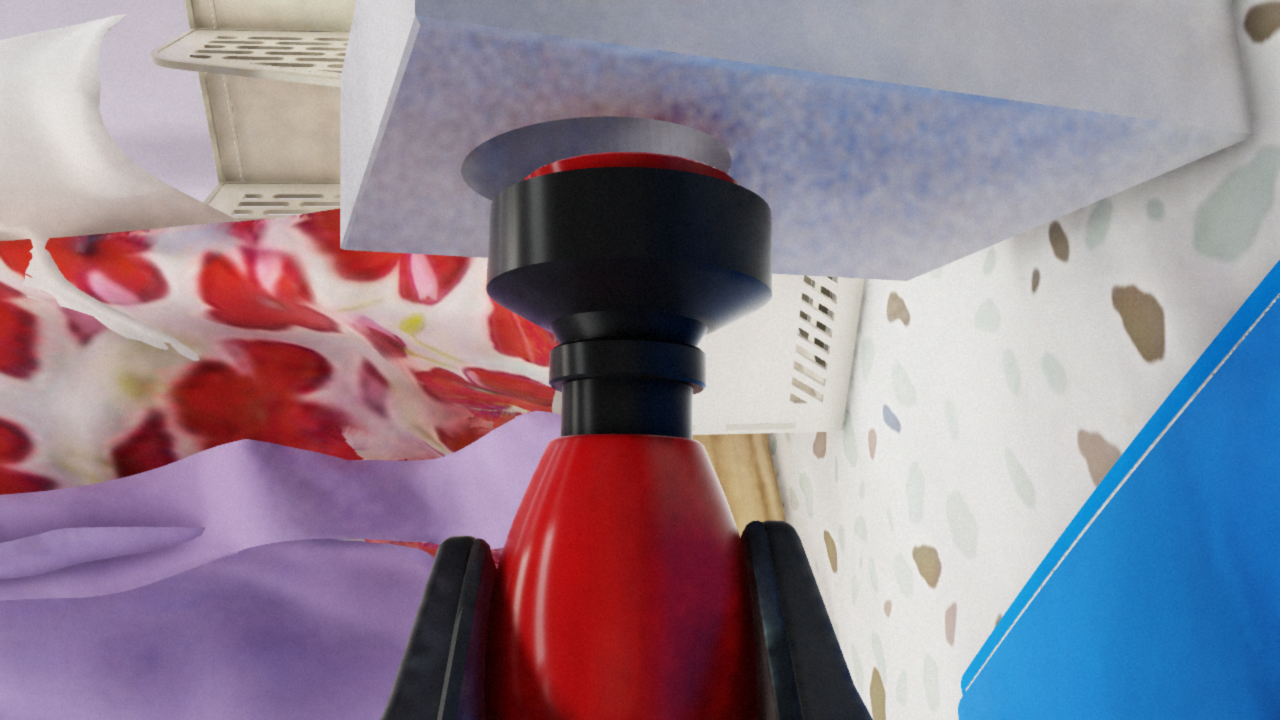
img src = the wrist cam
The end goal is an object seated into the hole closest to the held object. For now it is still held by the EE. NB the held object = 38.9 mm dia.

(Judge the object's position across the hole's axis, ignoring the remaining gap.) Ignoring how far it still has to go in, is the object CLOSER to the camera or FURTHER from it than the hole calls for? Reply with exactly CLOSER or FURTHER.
CLOSER
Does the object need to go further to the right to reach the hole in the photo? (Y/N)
N
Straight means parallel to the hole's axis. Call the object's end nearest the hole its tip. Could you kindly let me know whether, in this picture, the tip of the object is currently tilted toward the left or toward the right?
The tip is tilted toward the right.
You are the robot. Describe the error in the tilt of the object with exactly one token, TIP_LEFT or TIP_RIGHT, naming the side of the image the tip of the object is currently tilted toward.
TIP_RIGHT
